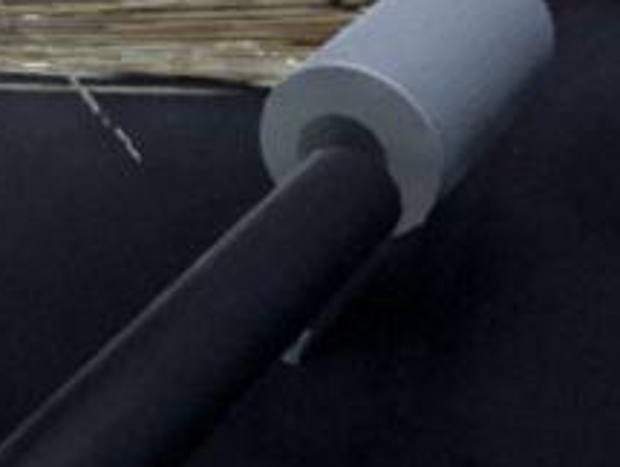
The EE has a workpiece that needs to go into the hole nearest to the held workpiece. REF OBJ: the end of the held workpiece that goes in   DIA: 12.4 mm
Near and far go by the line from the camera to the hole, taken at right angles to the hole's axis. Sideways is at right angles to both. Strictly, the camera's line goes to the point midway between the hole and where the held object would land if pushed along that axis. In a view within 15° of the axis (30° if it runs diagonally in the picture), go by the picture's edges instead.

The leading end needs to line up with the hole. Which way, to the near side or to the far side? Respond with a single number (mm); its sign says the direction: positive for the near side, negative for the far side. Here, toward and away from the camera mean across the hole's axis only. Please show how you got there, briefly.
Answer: Leading end at [347, 196], hole at [340, 160]
Gap along the axis ≈ 11.5 mm
Pushed straight in, it lands at [401, 142]
Its miss has a component of 54.0 px to the near side
Scale that way ≈ 6.69 px/mm
Offset = 54.0 / 6.69 = 8.1 mm
Answer: -8.1
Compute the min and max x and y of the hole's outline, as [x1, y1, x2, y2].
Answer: [296, 113, 389, 202]
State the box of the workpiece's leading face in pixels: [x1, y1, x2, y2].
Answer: [299, 146, 403, 242]
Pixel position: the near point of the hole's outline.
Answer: [370, 128]
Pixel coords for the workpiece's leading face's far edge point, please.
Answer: [318, 223]
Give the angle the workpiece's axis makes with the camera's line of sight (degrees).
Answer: 46°
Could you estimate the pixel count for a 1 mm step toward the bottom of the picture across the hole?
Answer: 7.7
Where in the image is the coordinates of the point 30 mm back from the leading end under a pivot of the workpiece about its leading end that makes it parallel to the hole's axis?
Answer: [167, 378]
